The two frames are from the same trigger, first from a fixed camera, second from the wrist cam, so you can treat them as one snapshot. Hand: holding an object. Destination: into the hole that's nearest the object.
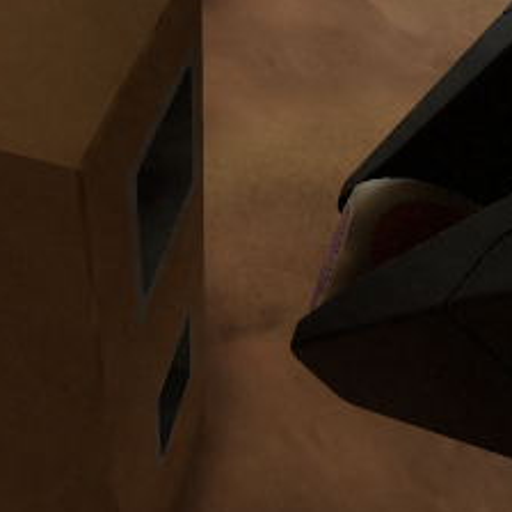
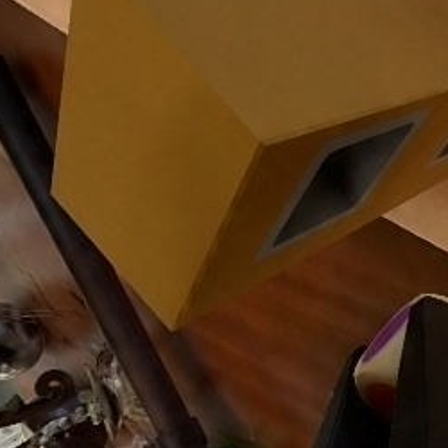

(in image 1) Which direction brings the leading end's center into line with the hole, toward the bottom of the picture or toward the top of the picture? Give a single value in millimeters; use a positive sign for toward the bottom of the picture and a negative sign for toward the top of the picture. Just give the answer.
-5

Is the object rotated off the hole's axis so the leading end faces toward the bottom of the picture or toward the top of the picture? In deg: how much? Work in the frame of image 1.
10 deg up

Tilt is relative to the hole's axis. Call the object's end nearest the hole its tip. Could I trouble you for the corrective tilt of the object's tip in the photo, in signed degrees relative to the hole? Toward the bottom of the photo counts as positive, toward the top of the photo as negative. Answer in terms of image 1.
+10°

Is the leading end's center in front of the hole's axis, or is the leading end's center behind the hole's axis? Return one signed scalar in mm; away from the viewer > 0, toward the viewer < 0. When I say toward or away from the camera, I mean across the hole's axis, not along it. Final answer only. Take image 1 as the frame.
-13

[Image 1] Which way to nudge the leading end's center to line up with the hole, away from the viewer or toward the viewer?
Away

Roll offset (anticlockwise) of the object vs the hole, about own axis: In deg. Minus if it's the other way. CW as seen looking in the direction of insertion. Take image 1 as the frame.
14

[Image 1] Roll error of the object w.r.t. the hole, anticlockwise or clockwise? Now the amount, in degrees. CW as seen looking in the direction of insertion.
14 deg anticlockwise

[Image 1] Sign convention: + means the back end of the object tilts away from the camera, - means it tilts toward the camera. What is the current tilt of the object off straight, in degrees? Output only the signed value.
+7

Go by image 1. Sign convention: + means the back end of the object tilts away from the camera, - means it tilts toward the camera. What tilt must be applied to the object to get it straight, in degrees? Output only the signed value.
-7
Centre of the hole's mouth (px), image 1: [167, 178]
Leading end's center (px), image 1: [329, 256]
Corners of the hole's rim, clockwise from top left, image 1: [190, 59], [193, 180], [143, 302], [135, 175]
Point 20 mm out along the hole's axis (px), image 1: [296, 209]
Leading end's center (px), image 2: [387, 332]
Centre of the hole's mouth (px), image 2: [344, 184]
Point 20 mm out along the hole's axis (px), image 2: [414, 262]
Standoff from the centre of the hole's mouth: 26 mm
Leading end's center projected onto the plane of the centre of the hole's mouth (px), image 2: [298, 232]
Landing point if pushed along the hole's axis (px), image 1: [140, 208]
